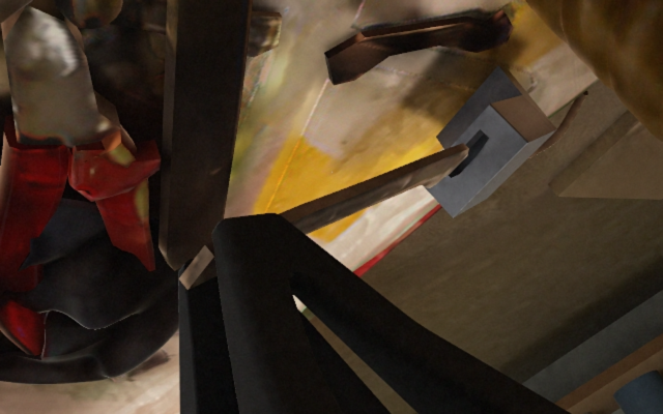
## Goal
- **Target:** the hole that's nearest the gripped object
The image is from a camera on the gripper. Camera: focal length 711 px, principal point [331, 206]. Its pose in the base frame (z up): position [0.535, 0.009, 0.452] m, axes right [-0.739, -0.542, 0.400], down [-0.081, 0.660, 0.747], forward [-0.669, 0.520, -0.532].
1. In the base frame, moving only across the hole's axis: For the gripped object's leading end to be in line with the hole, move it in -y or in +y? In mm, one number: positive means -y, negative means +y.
-2

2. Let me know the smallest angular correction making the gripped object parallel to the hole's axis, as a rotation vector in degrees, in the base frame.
[0, 0, 0]

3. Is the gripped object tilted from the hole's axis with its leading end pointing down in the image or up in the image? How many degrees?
0°

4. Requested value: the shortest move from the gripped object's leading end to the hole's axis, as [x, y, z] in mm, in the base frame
[0.6, 2.4, -1.6]
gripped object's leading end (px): [457, 160]
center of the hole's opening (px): [466, 155]
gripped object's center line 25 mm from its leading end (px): [423, 175]
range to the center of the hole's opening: 23.9 cm
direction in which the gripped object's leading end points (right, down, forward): [0.53, -0.22, 0.82]
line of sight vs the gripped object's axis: 24°
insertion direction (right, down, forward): [0.53, -0.21, 0.82]
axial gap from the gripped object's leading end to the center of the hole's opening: 14 mm
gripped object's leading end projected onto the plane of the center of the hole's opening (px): [474, 153]
